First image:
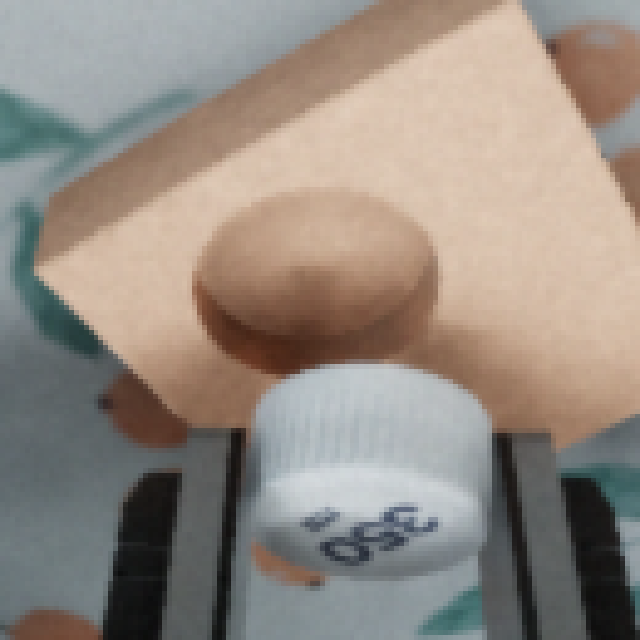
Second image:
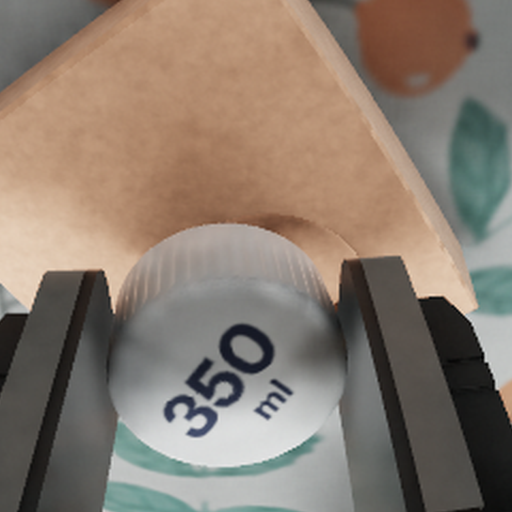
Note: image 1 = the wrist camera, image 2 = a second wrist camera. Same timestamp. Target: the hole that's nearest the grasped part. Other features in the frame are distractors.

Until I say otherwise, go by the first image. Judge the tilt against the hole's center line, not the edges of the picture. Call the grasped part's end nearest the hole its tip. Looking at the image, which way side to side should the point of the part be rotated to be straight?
Left
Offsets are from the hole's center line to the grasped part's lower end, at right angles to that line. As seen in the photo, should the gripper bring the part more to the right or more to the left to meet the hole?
It should bring it more to the left.
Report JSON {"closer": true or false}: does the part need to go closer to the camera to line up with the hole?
{"closer": true}
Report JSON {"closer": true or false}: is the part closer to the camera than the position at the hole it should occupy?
{"closer": false}
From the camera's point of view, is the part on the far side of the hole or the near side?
The far side
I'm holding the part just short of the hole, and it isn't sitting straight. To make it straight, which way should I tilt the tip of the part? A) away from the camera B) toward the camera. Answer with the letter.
A
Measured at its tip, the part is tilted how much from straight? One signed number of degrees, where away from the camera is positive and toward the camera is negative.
-11.1°
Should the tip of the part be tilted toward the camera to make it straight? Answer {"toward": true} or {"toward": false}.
{"toward": false}
